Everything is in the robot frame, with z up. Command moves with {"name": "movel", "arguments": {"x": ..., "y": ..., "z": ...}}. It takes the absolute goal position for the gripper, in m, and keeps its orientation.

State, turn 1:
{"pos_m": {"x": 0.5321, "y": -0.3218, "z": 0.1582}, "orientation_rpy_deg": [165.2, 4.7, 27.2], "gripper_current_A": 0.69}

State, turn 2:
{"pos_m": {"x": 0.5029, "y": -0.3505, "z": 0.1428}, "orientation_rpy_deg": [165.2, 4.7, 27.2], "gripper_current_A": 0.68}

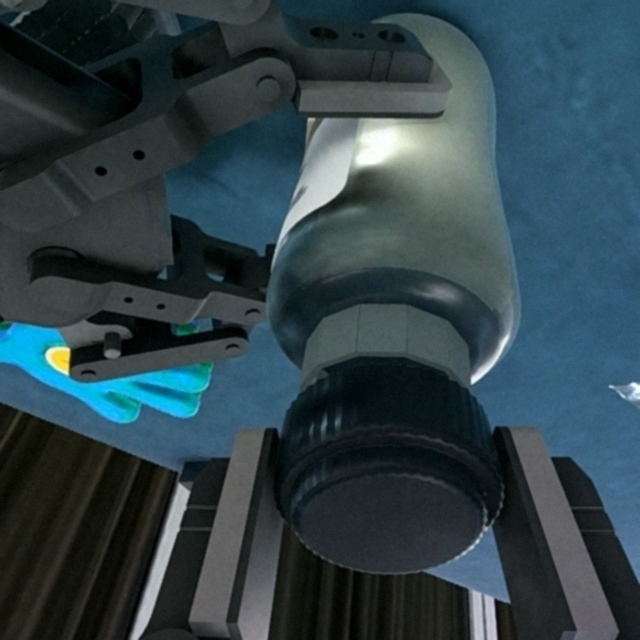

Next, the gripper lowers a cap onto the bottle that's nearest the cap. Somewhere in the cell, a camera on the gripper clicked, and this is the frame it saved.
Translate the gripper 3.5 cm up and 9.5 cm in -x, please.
{"name": "movel", "arguments": {"x": 0.4079, "y": -0.3505, "z": 0.1778}}

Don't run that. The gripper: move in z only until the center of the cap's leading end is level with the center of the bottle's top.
{"name": "movel", "arguments": {"x": 0.5029, "y": -0.3505, "z": 0.1356}}

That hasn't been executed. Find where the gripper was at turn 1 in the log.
{"x": 0.5321, "y": -0.3218, "z": 0.1582}

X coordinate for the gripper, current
0.5029
